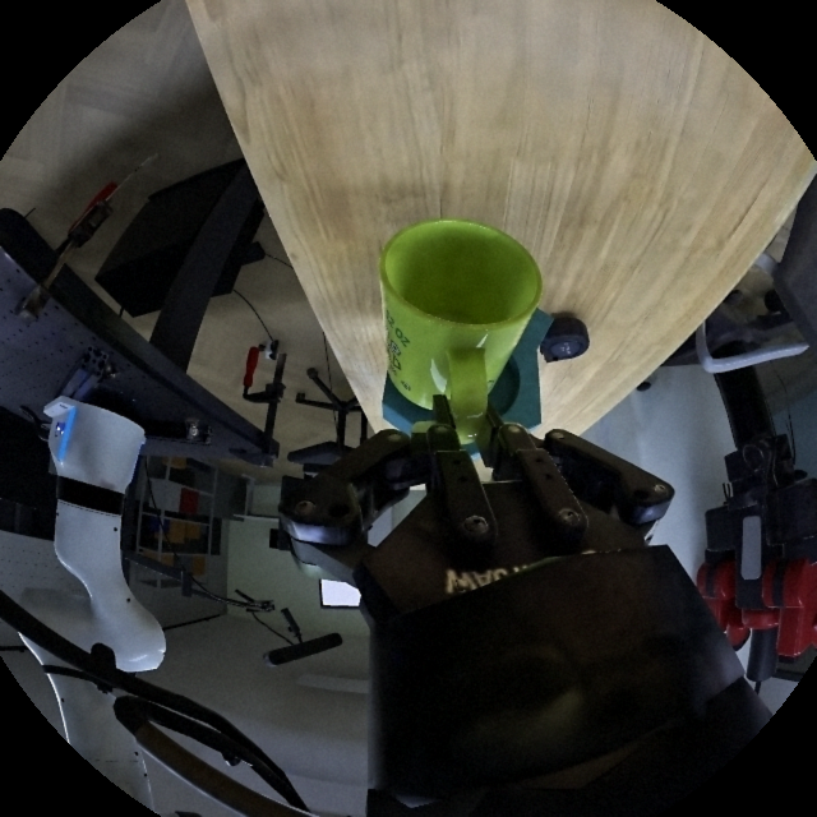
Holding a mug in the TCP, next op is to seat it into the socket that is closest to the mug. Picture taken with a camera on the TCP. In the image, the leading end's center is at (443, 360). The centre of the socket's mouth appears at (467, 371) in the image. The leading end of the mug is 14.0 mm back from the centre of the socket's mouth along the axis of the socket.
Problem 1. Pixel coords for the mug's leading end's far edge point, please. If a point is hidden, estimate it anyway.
(457, 319)
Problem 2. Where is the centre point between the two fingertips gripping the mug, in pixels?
(458, 412)
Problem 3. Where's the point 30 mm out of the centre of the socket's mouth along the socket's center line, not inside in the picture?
(475, 351)
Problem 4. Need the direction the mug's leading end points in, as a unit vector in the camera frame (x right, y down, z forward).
[-0.02, 0.39, 0.92]
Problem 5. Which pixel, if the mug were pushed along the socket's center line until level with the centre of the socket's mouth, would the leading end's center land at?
(440, 369)
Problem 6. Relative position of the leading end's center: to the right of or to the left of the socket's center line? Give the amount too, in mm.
20.0 mm left
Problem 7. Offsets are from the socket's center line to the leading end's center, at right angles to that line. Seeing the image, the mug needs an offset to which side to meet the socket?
The right
